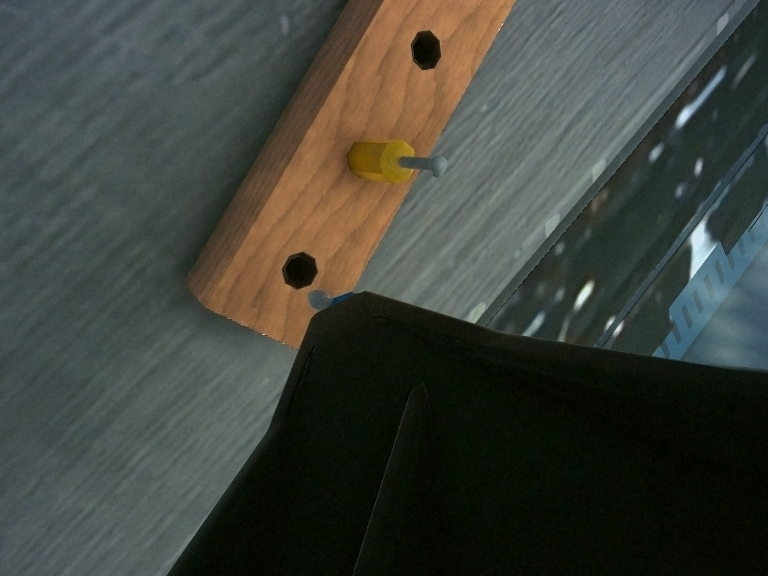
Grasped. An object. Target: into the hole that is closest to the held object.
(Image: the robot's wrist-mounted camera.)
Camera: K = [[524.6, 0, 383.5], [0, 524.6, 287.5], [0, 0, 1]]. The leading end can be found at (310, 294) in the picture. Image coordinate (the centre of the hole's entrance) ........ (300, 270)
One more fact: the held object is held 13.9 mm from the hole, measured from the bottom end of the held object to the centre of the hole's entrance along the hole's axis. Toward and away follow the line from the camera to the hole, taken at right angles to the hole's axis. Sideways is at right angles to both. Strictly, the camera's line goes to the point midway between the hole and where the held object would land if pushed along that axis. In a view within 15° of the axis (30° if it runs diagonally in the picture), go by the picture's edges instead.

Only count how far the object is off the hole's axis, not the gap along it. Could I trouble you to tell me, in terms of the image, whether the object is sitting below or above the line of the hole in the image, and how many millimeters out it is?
Below, 3.6 mm
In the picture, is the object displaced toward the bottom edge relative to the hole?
Yes
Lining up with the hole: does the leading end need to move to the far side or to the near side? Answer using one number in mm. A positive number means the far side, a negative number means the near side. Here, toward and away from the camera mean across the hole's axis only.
1.6
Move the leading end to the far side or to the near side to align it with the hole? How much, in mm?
1.6 mm to the far side
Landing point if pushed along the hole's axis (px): (287, 280)
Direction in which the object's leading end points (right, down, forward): [-0.53, -0.23, 0.82]
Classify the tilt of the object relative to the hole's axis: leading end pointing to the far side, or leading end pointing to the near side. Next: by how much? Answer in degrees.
0.7° to the near side
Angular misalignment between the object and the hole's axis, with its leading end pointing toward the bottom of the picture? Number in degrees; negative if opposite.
0.8
